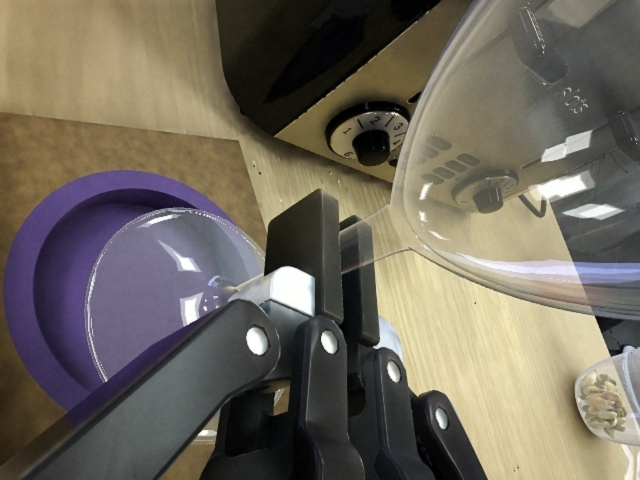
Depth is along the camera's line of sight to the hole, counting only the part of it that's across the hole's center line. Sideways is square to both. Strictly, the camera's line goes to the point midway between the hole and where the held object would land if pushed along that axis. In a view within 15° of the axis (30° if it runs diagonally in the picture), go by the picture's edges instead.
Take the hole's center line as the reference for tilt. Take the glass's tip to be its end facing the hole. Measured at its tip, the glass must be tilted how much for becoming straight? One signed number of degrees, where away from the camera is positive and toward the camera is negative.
+3°
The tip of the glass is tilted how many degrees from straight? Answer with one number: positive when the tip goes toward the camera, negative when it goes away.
+3°
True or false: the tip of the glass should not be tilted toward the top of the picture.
True
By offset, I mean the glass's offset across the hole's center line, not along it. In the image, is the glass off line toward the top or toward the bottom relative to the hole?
Toward the bottom
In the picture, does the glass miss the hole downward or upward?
It misses downward in the picture.
